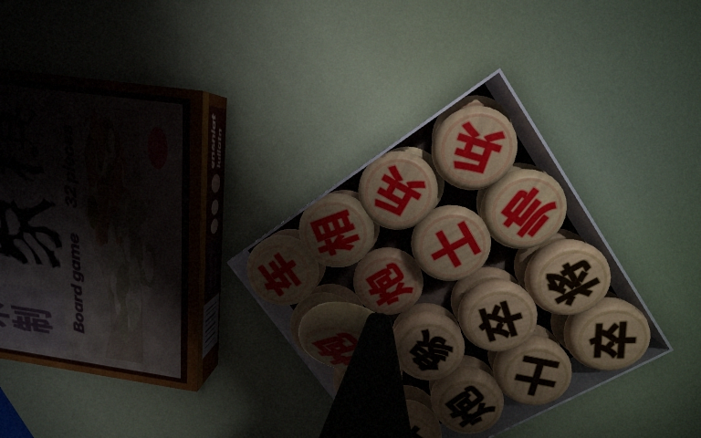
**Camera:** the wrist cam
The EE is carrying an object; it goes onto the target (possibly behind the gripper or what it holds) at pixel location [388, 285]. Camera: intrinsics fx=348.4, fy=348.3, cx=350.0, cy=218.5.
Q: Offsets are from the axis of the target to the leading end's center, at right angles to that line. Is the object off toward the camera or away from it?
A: away
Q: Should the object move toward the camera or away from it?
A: toward
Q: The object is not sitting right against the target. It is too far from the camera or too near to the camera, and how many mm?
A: Too far from the camera, by 1 mm.
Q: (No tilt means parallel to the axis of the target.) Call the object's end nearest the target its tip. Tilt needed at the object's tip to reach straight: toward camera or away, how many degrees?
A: Away, 28°
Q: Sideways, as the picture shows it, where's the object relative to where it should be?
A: Too far left
